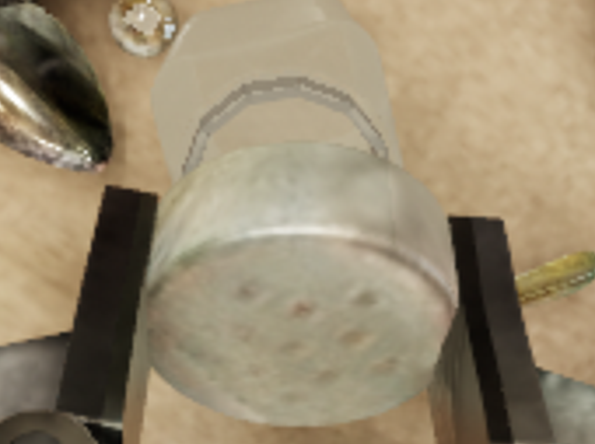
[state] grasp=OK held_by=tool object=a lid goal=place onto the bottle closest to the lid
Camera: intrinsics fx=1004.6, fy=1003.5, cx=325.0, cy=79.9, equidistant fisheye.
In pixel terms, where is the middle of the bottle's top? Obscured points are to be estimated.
[288, 190]

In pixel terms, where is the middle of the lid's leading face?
[298, 251]

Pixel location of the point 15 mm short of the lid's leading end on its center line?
[297, 338]

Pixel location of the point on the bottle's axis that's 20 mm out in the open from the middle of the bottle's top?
[294, 231]

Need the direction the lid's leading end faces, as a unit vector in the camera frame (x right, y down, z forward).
[-0.02, -0.59, 0.80]

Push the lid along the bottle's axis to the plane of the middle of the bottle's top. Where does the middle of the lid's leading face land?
[287, 181]

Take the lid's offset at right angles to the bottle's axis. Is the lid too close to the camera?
Yes.

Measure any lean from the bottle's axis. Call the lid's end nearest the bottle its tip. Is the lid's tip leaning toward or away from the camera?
It's leaning toward the camera.

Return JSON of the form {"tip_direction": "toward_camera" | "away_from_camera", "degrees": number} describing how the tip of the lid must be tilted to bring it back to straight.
{"tip_direction": "away_from_camera", "degrees": 25}

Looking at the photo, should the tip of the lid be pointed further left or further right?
It should be pointed further left.

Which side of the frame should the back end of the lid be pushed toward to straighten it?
Right

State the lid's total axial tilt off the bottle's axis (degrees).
25°
